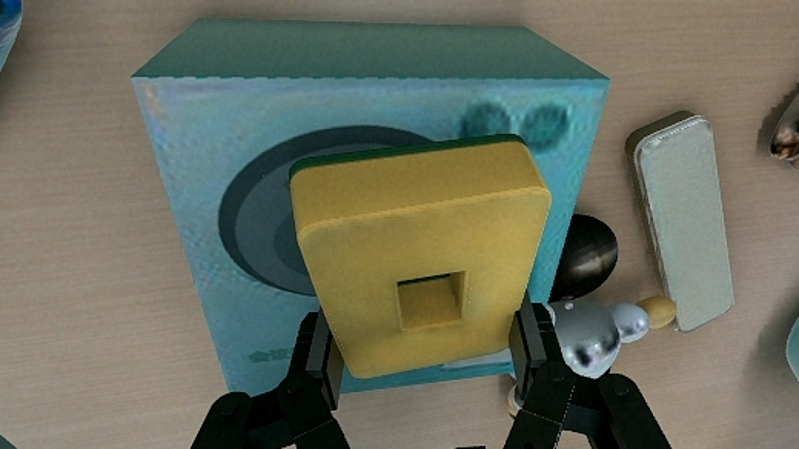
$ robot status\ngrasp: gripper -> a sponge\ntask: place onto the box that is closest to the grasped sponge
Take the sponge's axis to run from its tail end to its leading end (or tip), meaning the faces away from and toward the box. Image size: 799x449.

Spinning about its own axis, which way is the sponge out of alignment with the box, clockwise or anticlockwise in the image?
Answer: It's out anticlockwise.
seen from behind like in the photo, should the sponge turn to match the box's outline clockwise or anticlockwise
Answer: clockwise
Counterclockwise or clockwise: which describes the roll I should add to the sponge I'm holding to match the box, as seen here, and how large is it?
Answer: Clockwise, 6°.
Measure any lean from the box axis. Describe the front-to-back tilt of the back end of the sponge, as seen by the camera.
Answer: Leaning away from the camera
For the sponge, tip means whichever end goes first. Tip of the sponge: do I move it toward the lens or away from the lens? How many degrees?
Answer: Away from the lens, 19°
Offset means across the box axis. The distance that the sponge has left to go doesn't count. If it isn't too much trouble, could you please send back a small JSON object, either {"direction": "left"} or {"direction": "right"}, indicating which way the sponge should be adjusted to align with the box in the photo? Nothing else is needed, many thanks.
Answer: {"direction": "left"}
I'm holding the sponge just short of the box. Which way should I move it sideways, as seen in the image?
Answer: Left.
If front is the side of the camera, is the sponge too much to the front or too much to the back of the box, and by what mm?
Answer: Too much to the front, 19.3 mm.
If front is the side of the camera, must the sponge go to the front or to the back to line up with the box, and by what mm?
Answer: To the back, 19.3 mm.
